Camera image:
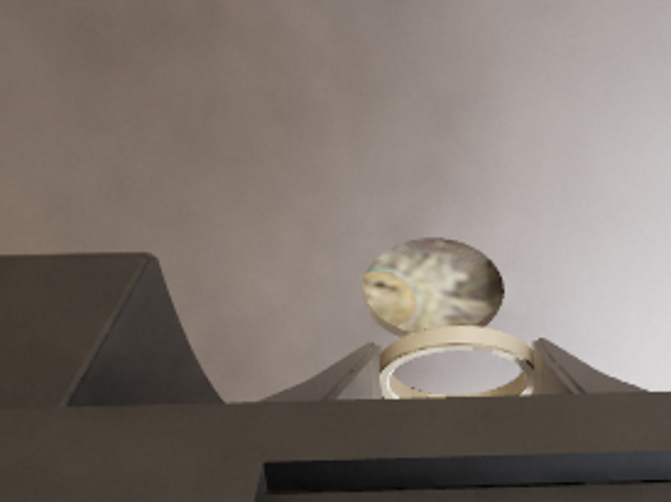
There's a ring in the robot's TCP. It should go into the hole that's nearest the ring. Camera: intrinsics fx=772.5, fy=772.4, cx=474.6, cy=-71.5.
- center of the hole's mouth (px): (433, 292)
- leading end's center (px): (457, 364)
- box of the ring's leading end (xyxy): [377, 325, 536, 399]
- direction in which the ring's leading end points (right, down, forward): [-0.03, -0.60, 0.80]
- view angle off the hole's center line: 48.0 degrees
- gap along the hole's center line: 19.1 mm
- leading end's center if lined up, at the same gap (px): (430, 374)
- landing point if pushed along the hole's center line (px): (457, 283)
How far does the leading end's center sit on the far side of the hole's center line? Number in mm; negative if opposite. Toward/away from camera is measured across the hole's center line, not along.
-2.7
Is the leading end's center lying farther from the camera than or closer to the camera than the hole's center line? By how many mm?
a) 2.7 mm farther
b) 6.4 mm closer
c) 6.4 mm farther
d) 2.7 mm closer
d
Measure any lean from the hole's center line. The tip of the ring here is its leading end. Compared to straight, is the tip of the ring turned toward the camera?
Yes
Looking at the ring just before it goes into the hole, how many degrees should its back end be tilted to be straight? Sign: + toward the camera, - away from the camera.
+14.1°
